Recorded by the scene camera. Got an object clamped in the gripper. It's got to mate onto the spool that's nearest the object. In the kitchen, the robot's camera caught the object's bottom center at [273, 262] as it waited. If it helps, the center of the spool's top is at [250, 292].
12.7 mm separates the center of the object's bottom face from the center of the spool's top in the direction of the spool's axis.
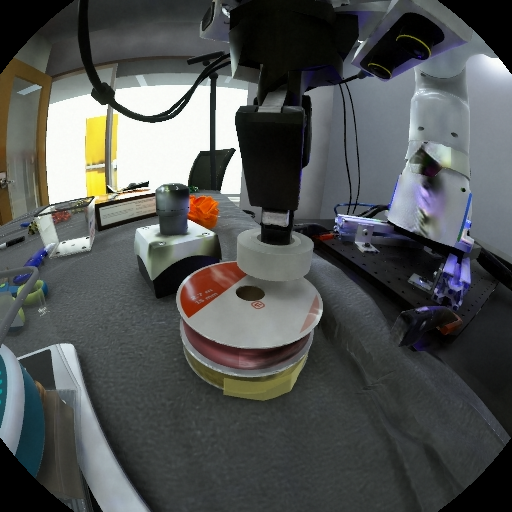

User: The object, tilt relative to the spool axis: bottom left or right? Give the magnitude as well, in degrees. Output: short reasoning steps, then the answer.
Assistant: Bottom at [273, 262]
10 mm back along its center line: [274, 250]
If it were straight, that would be at [275, 250]
The difference has a component of 0.4 px left
At about 1.38 px/mm, that's 0.4 / 1.38 = 0.3 mm
Its rear end leans asin(0.3 / 10) = 2° that way, so its bottom points right
So: right, 2°
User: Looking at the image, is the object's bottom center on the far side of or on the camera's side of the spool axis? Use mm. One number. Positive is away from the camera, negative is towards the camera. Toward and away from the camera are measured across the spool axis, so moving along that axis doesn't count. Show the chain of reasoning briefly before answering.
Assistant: Bottom at [273, 262], spool at [250, 292]
Gap along the axis ≈ 12.7 mm
Pushed straight on, it lands at [271, 277]
Its miss has a component of 16.5 px away from the camera
Scale that way ≈ 0.73 px/mm
Offset = 16.5 / 0.73 = 22.6 mm
So: 22.6
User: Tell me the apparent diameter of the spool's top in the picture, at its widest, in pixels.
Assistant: 147 px
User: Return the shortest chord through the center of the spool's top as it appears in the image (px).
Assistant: 86 px
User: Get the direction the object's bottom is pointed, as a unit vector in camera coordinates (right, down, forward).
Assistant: [-0.05, 0.91, 0.41]
